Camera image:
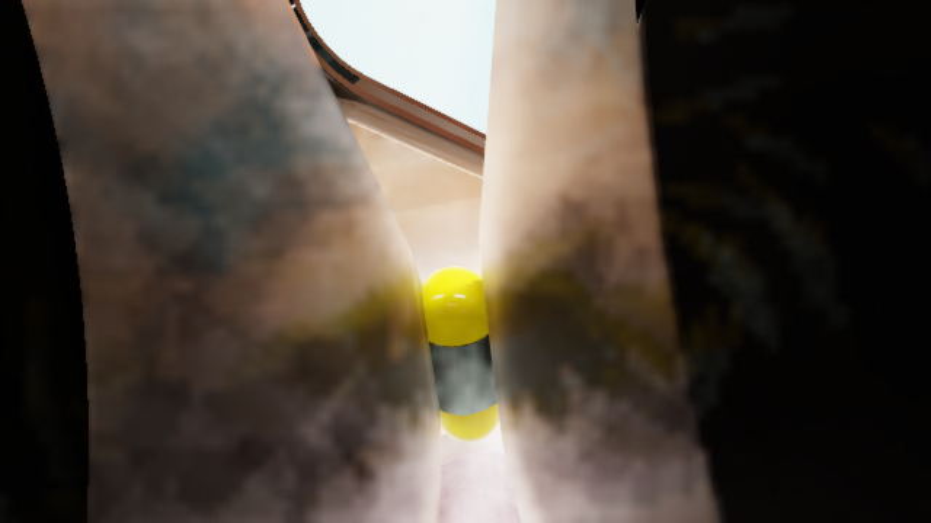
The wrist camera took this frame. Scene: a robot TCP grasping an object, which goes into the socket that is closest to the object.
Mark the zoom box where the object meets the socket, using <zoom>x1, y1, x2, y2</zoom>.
<zoom>270, 153, 640, 523</zoom>
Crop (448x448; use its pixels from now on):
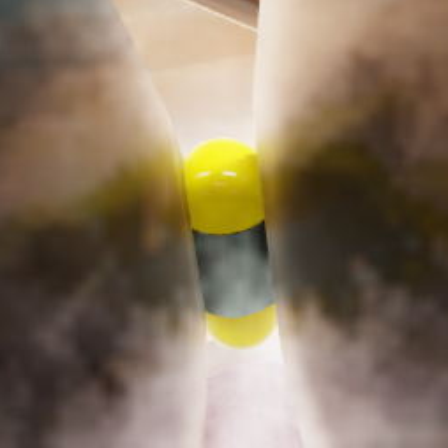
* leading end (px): (244, 339)
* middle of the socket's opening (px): (256, 410)
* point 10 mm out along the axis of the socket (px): (246, 332)
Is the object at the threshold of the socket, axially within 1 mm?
no
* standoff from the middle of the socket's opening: 6.1 mm
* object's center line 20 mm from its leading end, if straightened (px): (222, 163)
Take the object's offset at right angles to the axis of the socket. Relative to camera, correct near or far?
Near
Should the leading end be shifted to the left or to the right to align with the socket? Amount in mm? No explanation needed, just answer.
right, 0.3 mm
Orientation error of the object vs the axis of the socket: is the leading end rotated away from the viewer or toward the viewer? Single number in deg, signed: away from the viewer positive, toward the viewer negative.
-1
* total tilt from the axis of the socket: 1°
